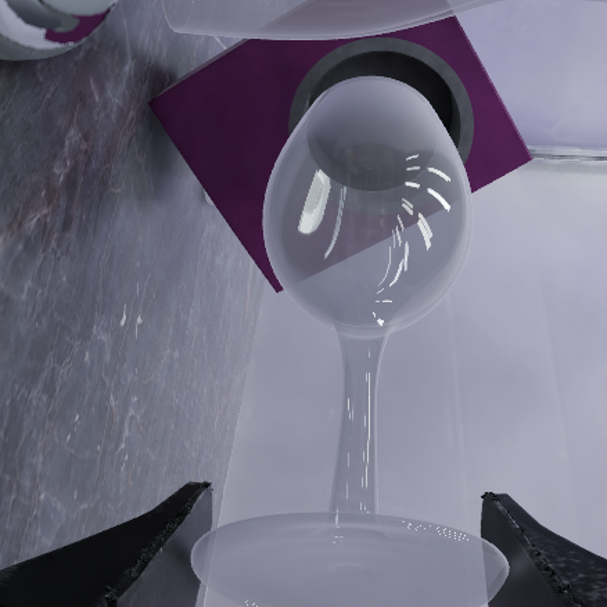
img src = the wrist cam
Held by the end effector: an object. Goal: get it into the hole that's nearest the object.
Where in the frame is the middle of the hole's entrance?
(381, 129)
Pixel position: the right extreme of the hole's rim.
(460, 128)
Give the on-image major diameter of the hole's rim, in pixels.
159 px
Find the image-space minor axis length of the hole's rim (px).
151 px
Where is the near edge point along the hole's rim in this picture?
(380, 50)
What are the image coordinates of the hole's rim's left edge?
(301, 130)
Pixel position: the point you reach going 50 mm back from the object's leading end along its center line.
(369, 206)
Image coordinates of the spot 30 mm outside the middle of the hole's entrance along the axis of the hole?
(382, 149)
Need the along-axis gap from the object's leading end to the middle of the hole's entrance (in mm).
25.9 mm
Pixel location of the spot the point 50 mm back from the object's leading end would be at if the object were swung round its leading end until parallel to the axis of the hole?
(371, 177)
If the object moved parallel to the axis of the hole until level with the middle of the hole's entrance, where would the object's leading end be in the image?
(371, 121)
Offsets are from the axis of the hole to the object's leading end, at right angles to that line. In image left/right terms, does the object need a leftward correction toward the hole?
No
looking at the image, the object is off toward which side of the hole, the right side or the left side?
the left side
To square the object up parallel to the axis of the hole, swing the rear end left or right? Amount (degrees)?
right, 1 degree
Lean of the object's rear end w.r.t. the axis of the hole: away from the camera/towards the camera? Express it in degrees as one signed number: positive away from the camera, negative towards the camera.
14
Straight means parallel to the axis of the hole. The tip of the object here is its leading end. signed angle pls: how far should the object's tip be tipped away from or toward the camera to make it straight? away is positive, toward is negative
+14°
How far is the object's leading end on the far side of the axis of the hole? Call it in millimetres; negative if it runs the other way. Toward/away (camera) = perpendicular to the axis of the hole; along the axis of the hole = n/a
-4.0
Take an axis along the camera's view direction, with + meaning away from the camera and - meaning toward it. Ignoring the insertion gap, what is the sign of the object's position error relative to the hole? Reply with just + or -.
-
